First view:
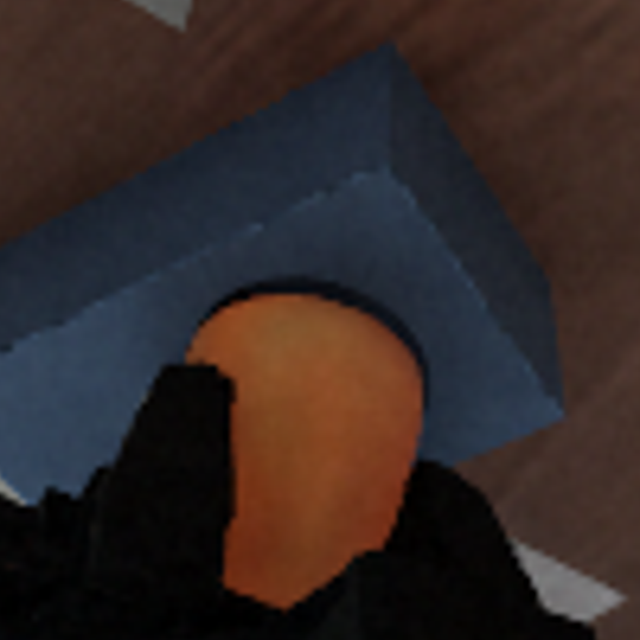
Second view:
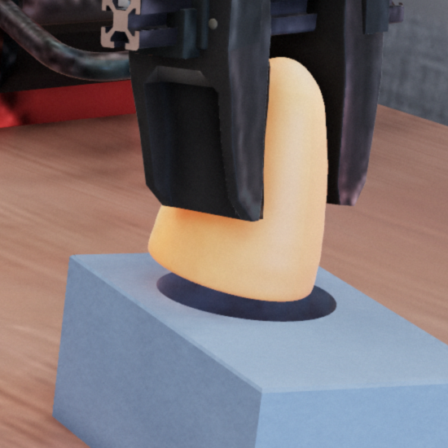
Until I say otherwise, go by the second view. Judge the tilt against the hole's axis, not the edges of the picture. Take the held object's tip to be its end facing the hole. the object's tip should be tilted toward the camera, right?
yes

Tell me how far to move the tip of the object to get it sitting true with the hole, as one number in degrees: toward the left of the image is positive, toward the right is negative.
-8°

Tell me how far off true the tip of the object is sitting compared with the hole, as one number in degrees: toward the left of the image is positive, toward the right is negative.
8°

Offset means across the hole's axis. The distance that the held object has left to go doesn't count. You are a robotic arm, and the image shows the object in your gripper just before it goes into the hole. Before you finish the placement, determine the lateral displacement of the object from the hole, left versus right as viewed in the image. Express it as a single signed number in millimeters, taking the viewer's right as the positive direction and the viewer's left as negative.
-4.3 mm

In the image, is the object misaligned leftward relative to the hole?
Yes

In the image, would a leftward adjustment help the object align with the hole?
No
